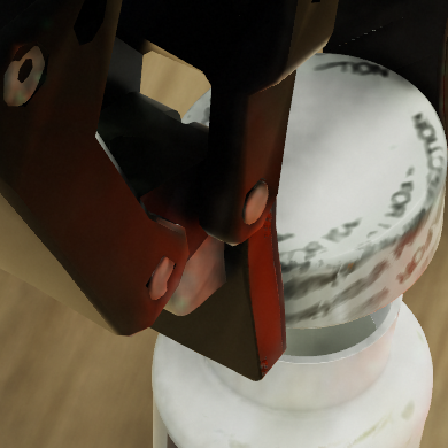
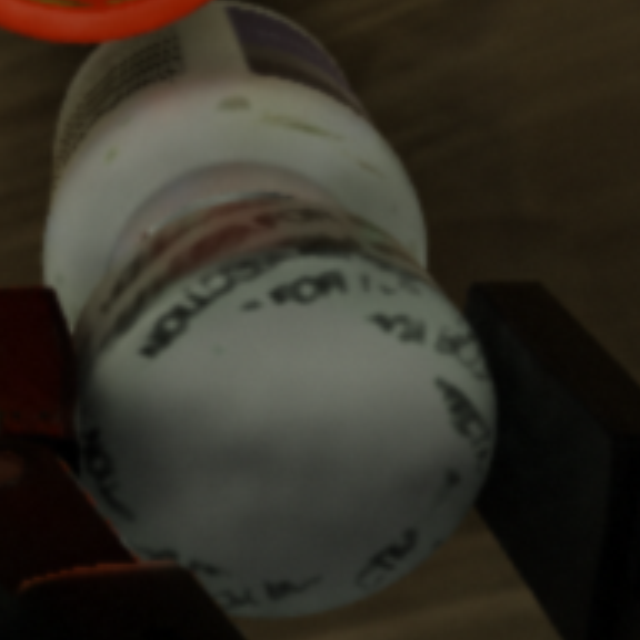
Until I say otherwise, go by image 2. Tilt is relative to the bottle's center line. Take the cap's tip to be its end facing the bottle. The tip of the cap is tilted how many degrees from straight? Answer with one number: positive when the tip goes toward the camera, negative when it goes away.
+6.1°
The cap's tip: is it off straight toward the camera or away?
Toward, by 6.1°.
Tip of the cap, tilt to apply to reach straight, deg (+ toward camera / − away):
-6.1°
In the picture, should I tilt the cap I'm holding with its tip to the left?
No
